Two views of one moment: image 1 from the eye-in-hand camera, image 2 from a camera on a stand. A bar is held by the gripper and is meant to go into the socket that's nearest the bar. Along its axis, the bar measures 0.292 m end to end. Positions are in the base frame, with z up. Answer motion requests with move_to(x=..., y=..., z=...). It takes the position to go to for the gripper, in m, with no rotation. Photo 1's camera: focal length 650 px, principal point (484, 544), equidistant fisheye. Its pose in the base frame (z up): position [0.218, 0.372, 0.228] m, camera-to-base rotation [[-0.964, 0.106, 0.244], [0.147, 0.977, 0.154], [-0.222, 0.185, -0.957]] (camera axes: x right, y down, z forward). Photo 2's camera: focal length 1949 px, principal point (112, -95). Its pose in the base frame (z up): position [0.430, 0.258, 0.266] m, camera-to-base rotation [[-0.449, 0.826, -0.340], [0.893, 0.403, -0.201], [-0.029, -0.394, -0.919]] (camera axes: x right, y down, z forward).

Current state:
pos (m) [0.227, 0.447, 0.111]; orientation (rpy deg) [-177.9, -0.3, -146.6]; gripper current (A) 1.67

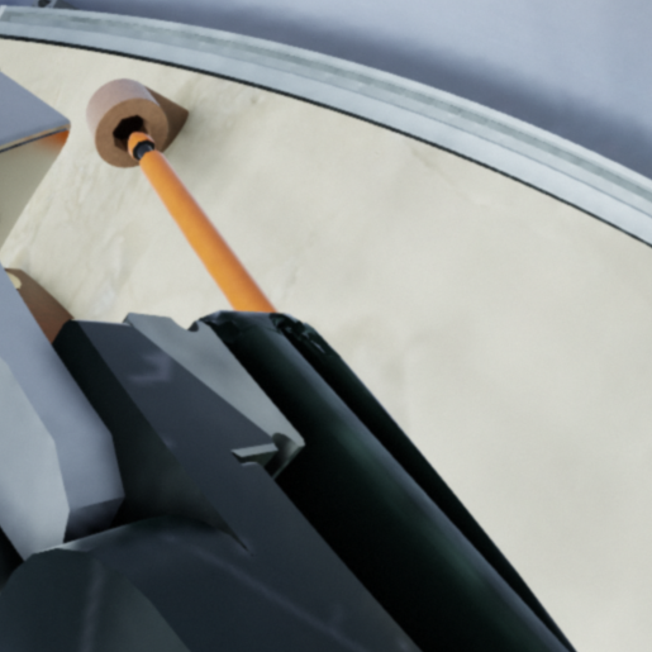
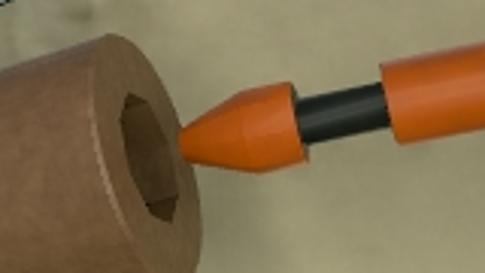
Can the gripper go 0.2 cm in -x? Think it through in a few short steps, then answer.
Now at [0.227, 0.447, 0.111]
Move by [-0.002, 0.000, 0.000]
x: 0.227 - 0.002 = 0.225
y: 0.447 + 0.000 = 0.447
z: 0.111 + 0.000 = 0.111
Answer: move_to(x=0.225, y=0.447, z=0.111)
